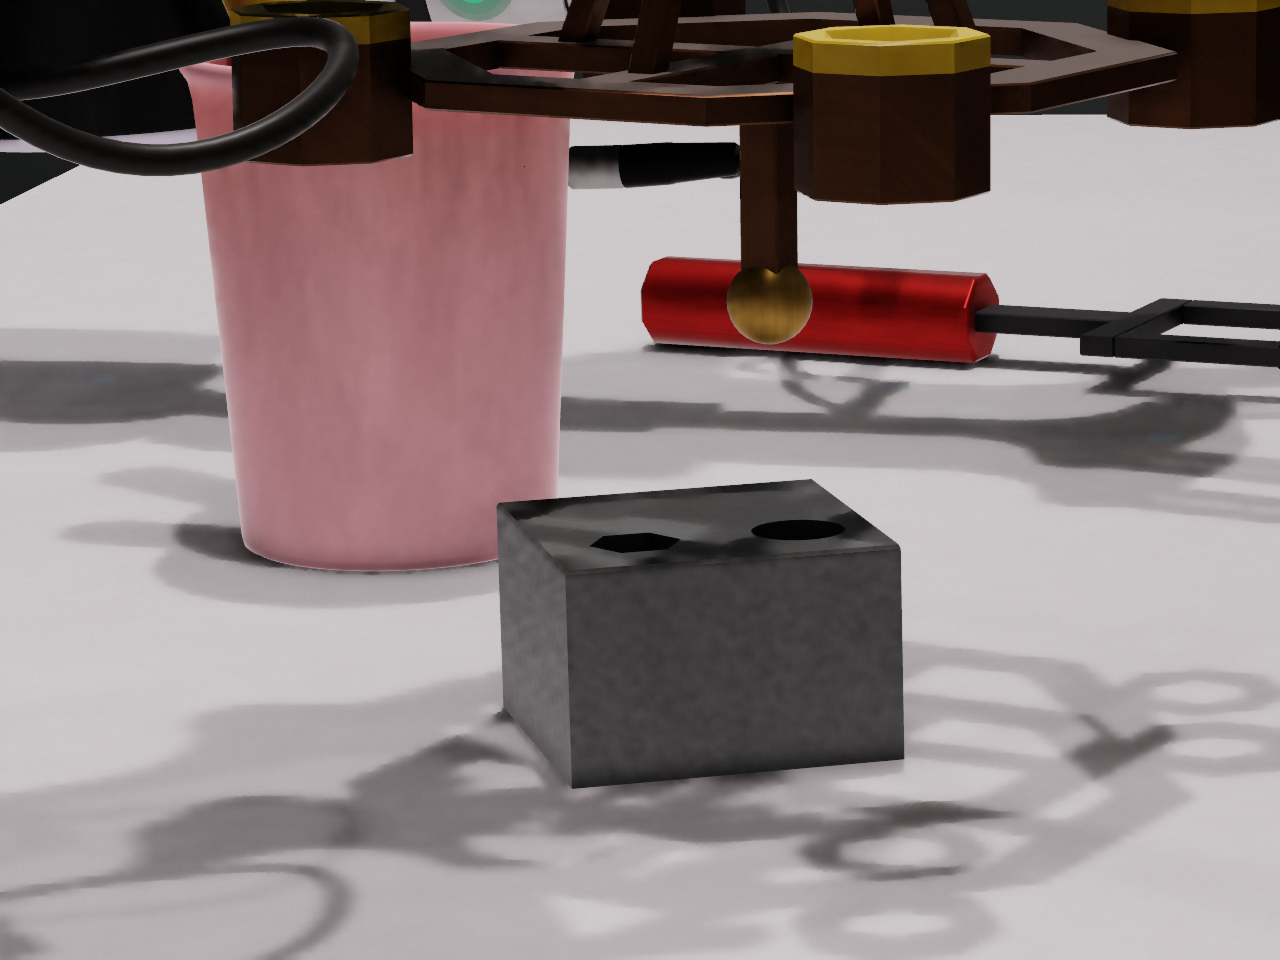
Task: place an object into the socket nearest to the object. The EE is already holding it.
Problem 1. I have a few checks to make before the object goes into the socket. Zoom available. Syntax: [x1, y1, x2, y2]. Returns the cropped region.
[340, 0, 1060, 720]
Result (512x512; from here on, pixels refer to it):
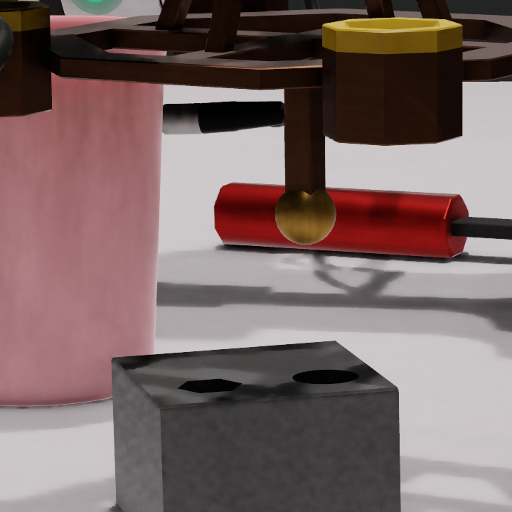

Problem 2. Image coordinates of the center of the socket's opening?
(325, 376)

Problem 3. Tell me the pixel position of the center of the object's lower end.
(305, 244)

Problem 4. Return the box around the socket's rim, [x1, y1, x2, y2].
[292, 369, 358, 384]

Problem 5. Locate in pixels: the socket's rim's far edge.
(325, 369)

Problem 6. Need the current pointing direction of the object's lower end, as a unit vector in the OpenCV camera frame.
[0.01, 0.98, 0.19]

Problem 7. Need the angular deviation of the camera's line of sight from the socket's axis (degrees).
77.4

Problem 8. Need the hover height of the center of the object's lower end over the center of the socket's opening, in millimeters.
26.9

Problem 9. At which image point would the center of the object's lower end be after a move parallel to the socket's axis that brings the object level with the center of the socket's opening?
(308, 378)

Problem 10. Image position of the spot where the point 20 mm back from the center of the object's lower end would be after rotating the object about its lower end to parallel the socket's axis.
(303, 143)

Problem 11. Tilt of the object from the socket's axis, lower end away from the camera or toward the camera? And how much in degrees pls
1.1° toward

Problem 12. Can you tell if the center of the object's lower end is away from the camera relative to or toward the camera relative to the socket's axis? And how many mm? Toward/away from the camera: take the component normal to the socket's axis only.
1.1 mm toward
